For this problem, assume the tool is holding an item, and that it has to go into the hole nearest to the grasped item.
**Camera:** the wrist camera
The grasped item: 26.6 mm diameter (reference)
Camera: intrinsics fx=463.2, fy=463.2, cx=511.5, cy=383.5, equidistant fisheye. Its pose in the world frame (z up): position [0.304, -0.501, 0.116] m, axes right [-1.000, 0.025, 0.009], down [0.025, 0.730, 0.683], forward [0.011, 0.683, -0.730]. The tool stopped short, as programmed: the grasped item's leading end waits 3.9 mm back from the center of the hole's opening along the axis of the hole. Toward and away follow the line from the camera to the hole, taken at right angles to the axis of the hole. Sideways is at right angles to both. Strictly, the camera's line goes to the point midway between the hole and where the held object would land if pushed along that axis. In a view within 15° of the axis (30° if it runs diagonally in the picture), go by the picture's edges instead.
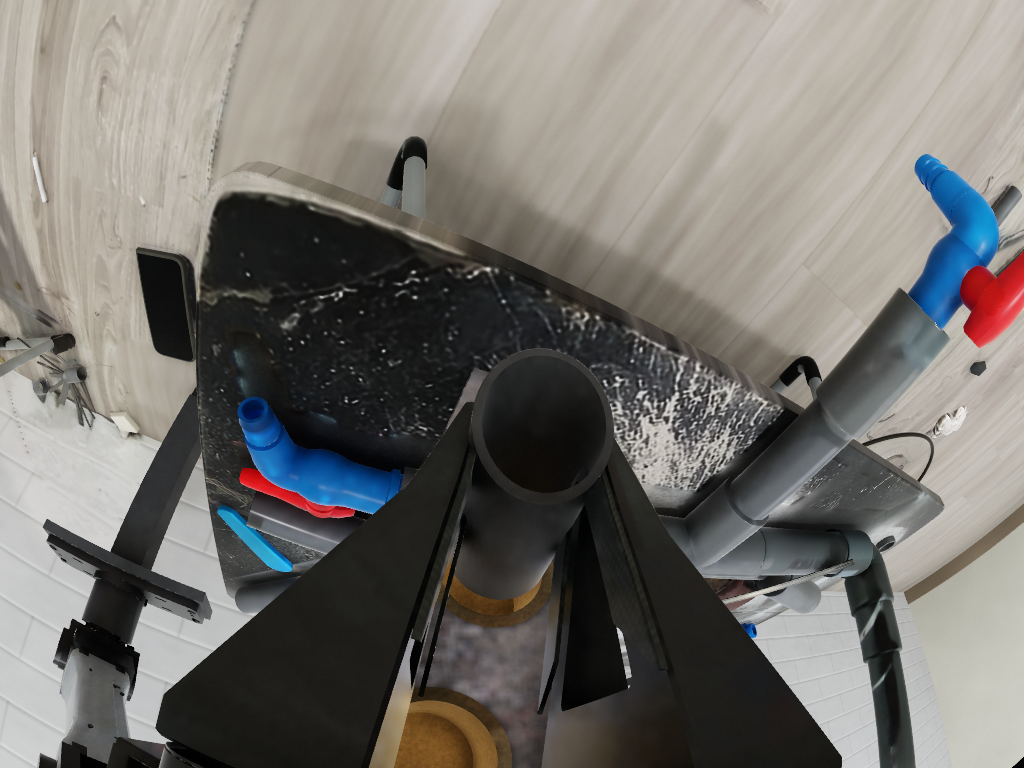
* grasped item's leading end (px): (497, 554)
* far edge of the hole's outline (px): (512, 526)
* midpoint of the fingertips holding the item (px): (530, 438)
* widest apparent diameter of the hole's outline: 107 px
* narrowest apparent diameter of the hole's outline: 93 px
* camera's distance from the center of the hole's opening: 12.9 cm
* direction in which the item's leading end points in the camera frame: [-0.19, 0.73, 0.66]
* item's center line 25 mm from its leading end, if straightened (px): (522, 508)
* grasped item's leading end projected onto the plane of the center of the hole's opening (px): (494, 560)
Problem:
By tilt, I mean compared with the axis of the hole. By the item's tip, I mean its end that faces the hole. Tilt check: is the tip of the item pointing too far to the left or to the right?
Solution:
right
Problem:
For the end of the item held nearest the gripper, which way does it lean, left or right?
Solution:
left
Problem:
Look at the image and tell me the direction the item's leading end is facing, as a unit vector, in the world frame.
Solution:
[0.21, 0.98, 0.02]
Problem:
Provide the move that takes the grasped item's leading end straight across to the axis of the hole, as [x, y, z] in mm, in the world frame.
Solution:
[0.8, -0.2, 1.6]
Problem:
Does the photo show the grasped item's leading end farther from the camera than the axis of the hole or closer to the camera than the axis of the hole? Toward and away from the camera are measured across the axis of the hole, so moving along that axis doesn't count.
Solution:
farther
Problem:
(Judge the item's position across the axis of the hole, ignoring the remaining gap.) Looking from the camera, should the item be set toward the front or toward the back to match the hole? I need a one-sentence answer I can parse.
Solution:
It should be set toward the front.
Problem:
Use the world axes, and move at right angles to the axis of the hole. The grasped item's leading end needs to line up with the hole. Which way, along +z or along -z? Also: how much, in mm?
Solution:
1.6 mm +z
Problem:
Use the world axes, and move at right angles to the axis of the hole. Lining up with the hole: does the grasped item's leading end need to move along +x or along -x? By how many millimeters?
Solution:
0.8 mm +x
